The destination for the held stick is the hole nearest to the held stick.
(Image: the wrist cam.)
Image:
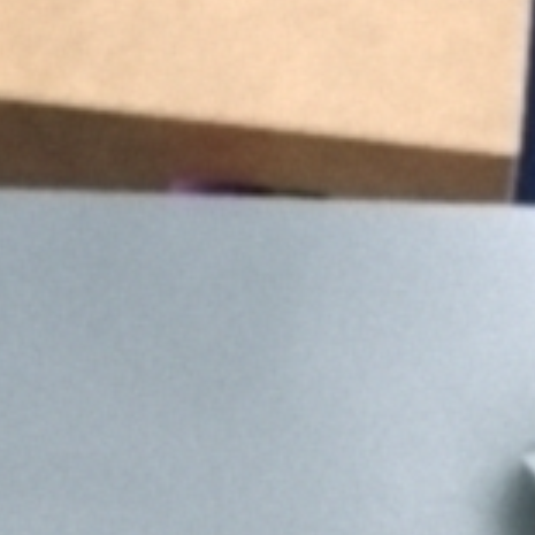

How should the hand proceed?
Swing the held stick's tail end 5° left and 10° away from the camera, pivoting on its leading end. Shift the held stick 6 mm right and 4 mm away from the camera. Then slide it straight in.
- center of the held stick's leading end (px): (213,186)
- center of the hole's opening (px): (282,228)
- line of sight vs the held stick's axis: 41°
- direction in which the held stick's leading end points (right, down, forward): [0.04, -0.63, 0.77]
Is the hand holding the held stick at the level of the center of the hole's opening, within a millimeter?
yes
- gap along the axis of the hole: 0 mm
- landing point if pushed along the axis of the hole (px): (214,181)
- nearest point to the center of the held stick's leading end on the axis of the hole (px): (281,232)
